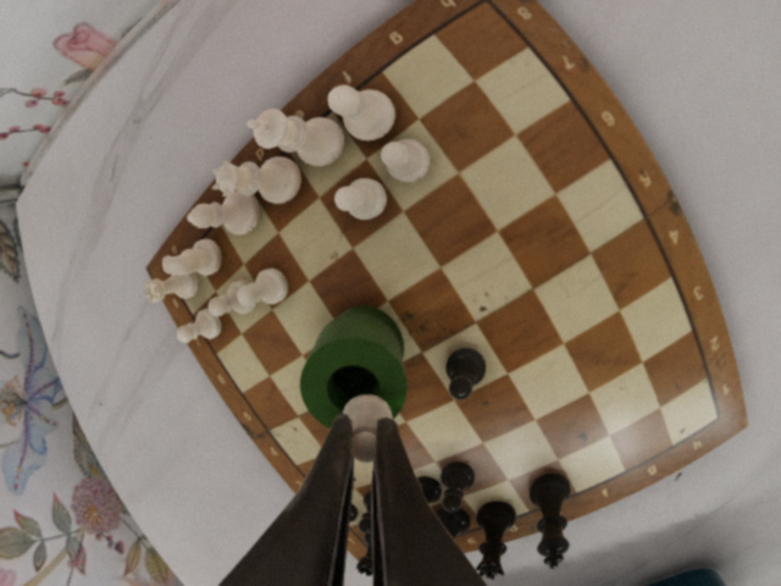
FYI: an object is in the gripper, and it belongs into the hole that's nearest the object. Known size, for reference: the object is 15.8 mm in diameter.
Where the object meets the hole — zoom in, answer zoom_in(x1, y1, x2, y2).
zoom_in(280, 320, 440, 480)
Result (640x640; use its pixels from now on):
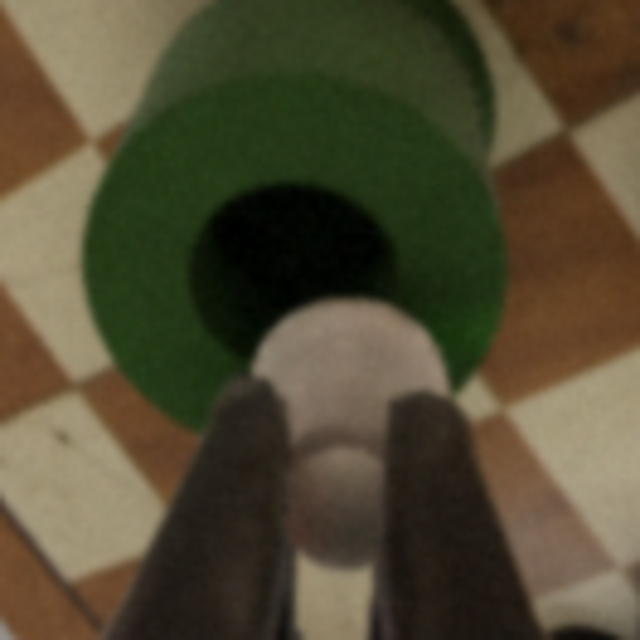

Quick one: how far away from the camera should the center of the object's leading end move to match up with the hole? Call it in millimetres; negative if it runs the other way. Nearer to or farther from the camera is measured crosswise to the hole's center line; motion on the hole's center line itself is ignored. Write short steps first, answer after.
Leading end at [349, 385], hole at [292, 280]
Gap along the axis ≈ 1.0 mm
Pushed straight in, it lands at [349, 379]
Its miss has a component of 94.3 px away from the camera
Scale that way ≈ 11.08 px/mm
Offset = 94.3 / 11.08 = 8.5 mm
So: -8.5

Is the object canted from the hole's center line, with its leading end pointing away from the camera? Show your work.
If it were straight, the object would be seen about 30° from end-on
It's seen about 26° from end-on
Its tail end leans 30 - 26 = 4° toward the camera, so its leading end points away from the camera
So: yes

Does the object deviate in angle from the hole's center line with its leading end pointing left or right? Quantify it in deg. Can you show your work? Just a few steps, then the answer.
Leading end at [349, 385]
20 mm back along its center line: [342, 512]
If it were straight, that would be at [345, 528]
The difference has a component of 3.6 px left
At about 14.77 px/mm, that's 3.6 / 14.77 = 0.2 mm
Its tail end leans asin(0.2 / 20) = 1° that way, so its leading end points right
So: right, 1°
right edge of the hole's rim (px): [398, 288]
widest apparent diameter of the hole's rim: 211 px
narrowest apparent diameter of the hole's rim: 188 px
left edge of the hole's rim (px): [187, 271]
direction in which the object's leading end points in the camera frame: [-0.04, -0.12, 0.99]
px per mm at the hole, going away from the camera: 11.4
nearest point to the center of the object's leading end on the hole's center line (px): [292, 286]
